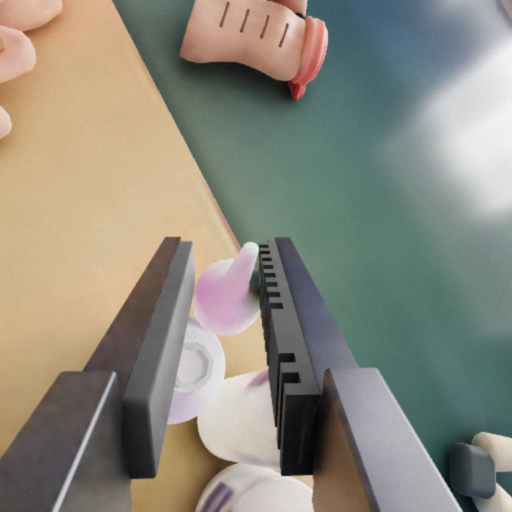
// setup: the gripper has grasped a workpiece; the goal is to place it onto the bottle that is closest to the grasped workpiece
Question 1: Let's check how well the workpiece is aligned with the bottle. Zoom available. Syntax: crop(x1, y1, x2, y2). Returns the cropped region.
crop(70, 150, 340, 420)
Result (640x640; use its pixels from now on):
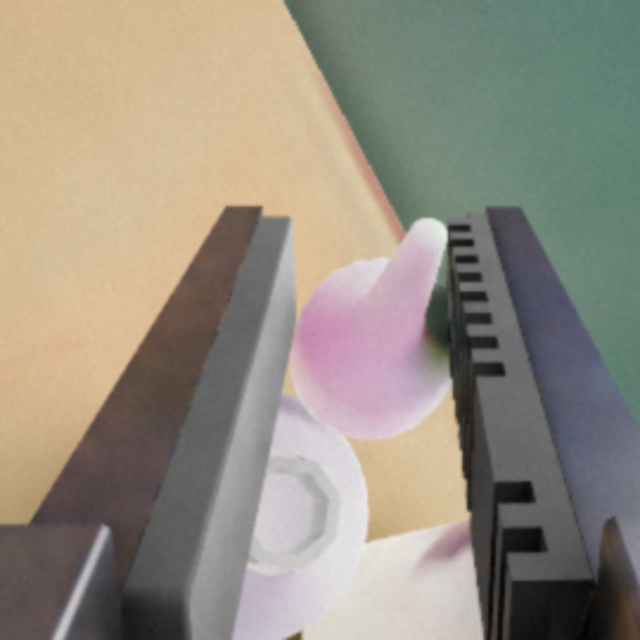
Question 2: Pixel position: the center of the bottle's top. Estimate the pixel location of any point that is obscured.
(288, 511)
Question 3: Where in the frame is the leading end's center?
(368, 363)
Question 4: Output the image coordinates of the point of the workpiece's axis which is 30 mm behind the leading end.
(412, 256)
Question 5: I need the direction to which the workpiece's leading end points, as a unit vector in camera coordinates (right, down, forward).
[-0.18, 0.38, 0.91]
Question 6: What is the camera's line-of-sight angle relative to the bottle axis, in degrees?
14 degrees
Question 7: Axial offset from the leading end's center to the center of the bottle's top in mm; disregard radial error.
Unclear from nearly end-on: probably 12 to 24 mm. A look from the side would help.
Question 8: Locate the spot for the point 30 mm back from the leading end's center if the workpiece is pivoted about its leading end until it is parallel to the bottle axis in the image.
(488, 300)
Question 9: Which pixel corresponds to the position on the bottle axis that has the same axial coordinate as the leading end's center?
(325, 506)
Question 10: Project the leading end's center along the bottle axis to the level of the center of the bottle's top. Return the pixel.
(327, 384)
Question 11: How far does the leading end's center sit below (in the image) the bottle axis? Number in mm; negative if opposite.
-12.4
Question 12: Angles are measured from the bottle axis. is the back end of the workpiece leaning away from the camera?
no
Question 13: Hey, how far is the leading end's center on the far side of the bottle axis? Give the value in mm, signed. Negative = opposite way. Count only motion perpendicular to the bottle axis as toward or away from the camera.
8.8
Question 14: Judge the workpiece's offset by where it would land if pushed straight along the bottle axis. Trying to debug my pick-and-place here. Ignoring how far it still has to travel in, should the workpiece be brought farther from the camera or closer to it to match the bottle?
Closer
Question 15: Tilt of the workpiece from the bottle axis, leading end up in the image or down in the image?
down
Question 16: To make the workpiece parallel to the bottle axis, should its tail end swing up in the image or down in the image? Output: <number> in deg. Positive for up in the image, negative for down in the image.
-10
